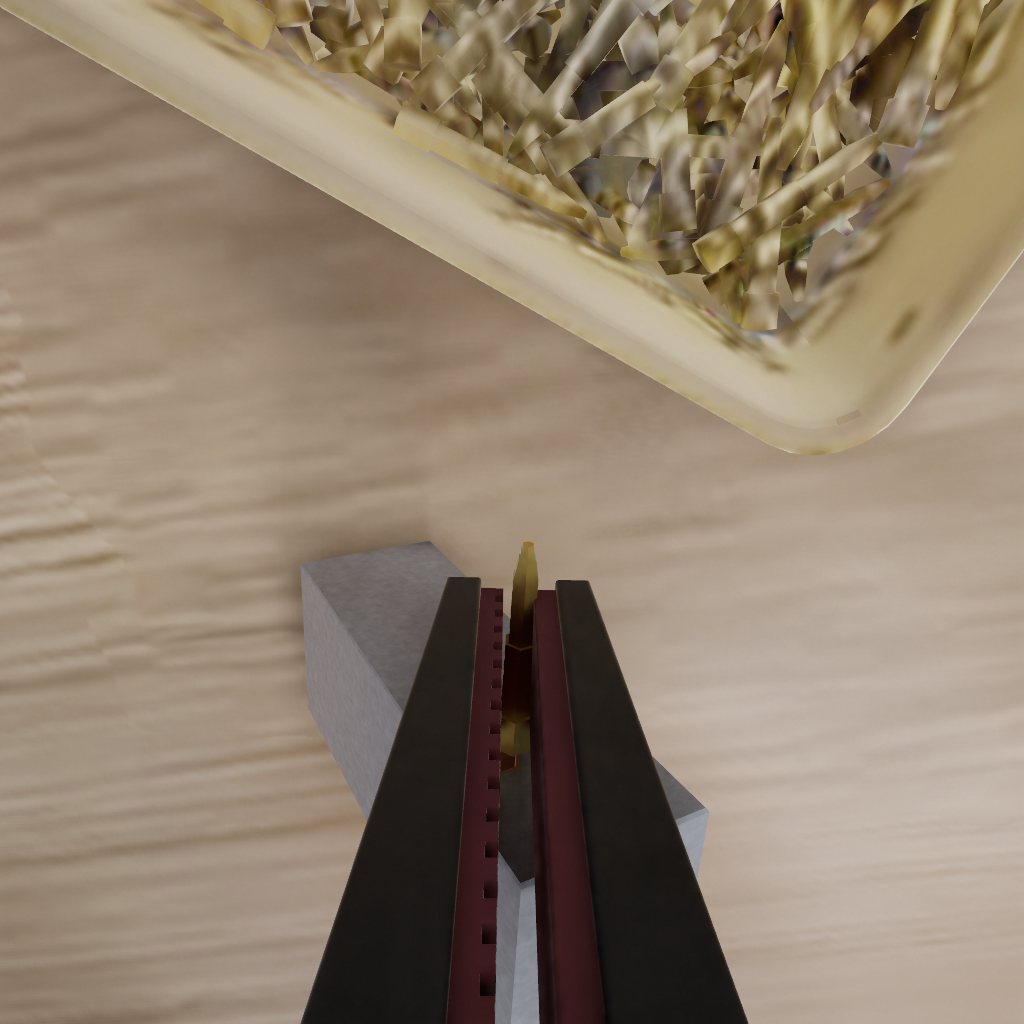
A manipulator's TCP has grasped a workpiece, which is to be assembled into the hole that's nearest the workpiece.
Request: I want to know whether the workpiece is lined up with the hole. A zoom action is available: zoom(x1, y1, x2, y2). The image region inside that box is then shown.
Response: zoom(370, 490, 700, 820)
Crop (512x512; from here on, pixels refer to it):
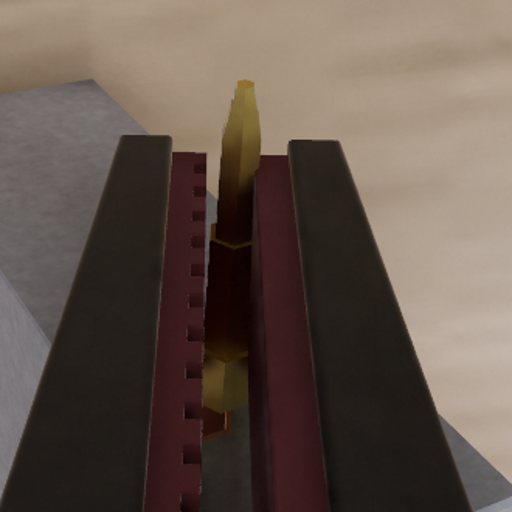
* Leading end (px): (221, 390)
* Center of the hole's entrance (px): (193, 414)
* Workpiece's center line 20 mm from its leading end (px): (235, 214)
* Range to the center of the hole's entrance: 12.8 cm
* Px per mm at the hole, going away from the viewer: 7.0
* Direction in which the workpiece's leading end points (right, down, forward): [-0.06, 0.89, 0.45]
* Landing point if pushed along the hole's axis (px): (220, 414)
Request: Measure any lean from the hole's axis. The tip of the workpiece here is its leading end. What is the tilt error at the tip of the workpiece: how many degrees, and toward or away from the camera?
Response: 4° away from the camera
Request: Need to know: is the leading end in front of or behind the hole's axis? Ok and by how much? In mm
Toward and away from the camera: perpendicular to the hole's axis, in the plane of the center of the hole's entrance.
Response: 0.3 mm behind
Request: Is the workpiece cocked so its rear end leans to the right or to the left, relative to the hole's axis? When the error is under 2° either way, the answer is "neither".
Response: neither
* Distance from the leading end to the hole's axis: 2.6 mm
